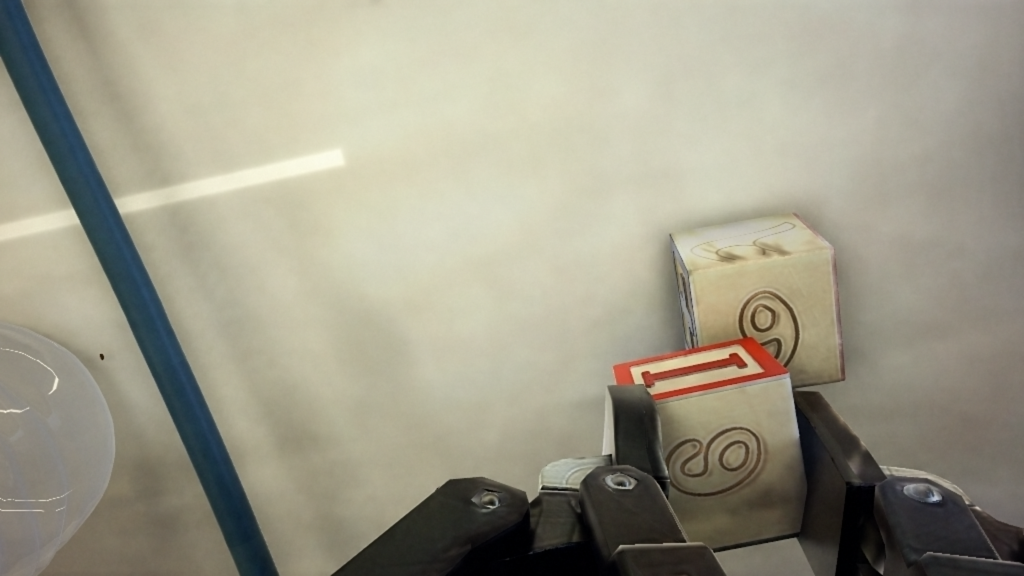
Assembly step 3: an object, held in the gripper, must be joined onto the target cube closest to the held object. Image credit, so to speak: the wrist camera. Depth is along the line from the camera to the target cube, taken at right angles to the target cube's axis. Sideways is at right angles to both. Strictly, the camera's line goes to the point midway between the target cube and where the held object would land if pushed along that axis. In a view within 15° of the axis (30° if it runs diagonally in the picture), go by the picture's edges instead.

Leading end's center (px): [693, 419]
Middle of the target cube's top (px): [768, 327]
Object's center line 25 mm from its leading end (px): [717, 462]
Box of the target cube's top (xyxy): [687, 246, 846, 403]
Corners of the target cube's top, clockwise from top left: [687, 270], [836, 246], [846, 382], [704, 403]
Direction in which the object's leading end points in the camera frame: [0.04, -0.16, 0.99]
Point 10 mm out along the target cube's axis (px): [780, 345]
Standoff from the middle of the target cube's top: 6 mm
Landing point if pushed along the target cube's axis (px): [689, 407]
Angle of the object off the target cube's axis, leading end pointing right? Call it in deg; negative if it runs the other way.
-4
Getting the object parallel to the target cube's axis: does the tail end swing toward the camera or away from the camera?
Away
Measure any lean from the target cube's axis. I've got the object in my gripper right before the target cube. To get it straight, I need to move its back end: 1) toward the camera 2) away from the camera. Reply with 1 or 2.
2
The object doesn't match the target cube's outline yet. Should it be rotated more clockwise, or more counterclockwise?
It should be rotated more clockwise.
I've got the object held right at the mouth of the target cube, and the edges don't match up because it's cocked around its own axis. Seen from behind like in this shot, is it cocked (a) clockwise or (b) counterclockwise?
b
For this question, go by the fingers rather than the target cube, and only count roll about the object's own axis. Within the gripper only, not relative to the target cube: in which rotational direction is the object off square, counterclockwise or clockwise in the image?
Counterclockwise
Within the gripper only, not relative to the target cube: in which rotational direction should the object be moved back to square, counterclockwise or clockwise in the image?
Clockwise
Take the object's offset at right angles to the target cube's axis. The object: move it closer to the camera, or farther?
Closer
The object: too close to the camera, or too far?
Too far
